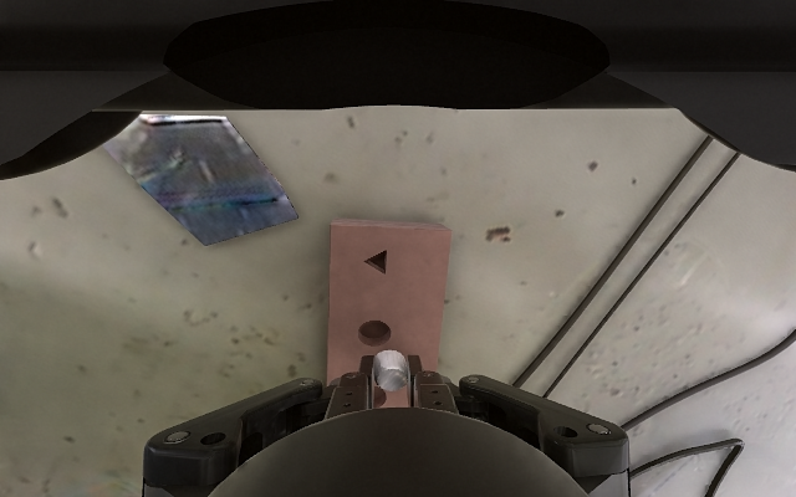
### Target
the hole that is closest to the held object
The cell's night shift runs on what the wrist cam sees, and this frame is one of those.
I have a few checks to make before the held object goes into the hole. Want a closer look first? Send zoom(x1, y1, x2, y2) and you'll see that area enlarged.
zoom(330, 270, 460, 400)
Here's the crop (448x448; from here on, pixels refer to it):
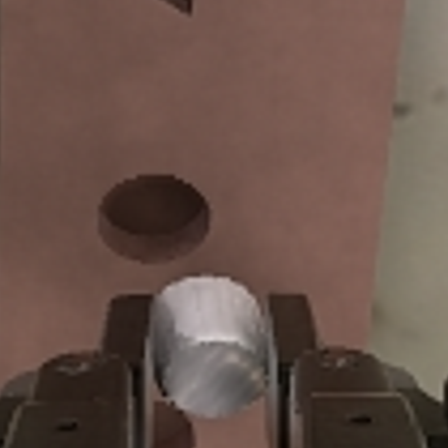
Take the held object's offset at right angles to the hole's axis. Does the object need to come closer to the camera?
Yes.
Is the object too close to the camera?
No.
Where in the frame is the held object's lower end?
(203, 320)
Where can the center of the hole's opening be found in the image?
(153, 219)
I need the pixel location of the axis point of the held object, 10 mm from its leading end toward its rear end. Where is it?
(209, 355)
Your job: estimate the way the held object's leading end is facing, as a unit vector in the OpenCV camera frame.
[-0.11, -0.18, 0.98]
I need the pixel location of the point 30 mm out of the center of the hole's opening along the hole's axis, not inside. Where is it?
(162, 317)
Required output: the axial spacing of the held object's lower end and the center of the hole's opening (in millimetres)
18.1
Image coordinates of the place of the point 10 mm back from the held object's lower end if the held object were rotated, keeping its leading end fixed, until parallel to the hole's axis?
(209, 357)
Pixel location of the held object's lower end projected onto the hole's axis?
(158, 274)
